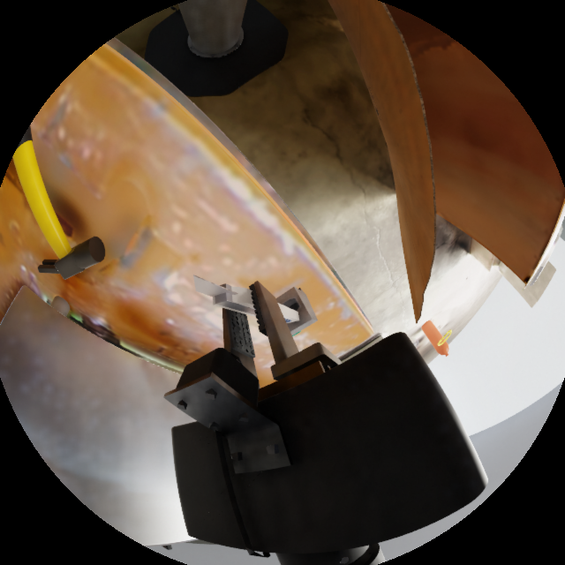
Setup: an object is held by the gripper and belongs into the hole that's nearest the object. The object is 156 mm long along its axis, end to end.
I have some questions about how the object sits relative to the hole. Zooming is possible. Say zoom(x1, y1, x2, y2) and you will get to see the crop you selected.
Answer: zoom(240, 270, 340, 370)
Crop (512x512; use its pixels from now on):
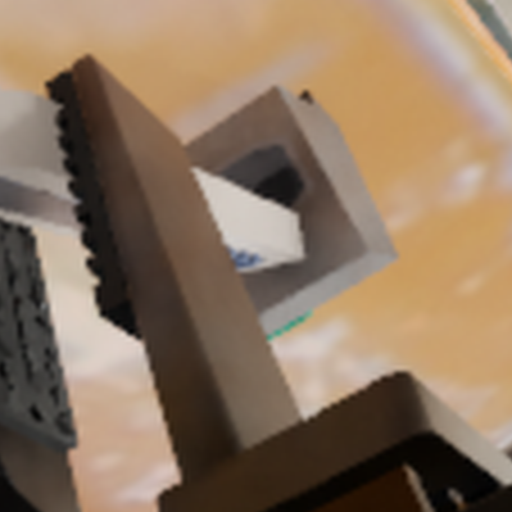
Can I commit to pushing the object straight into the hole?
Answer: Not yet. Swing the object's tail end 3° toward the bottom of the picture, pivoting on its leading end. Shift the object 12 mm toward the top of the picture and 5 mm to the far side. Then push it straight in.
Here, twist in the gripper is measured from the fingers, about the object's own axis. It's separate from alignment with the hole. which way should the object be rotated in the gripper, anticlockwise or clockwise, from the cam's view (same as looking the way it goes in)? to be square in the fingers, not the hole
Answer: anticlockwise
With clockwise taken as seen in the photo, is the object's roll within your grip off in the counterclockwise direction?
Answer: No
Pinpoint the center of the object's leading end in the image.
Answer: [260, 245]
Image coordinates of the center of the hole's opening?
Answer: [254, 189]
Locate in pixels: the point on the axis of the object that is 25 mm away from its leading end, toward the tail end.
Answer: [218, 231]
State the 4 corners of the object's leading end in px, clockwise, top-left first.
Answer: [217, 232], [296, 213], [304, 258], [224, 275]
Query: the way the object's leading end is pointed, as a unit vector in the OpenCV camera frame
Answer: [0.37, 0.27, 0.89]
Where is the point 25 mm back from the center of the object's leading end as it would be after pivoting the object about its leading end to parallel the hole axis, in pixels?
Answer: [214, 236]
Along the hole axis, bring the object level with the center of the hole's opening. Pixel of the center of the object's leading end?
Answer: [262, 245]
